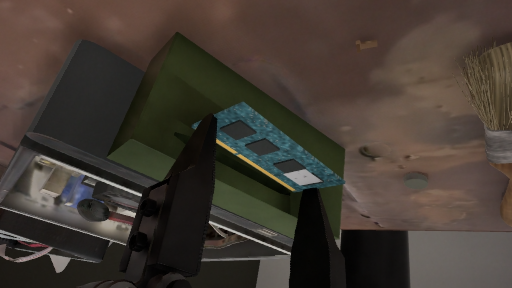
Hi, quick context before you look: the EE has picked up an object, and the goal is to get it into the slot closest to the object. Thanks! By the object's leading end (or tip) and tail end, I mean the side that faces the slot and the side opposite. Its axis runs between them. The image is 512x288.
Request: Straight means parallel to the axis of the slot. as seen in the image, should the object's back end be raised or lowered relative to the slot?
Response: it should be raised.
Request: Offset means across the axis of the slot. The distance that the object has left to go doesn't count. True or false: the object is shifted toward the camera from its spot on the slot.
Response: False
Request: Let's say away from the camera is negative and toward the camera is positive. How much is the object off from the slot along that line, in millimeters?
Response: -2 mm
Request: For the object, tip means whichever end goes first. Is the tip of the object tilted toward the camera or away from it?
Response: toward
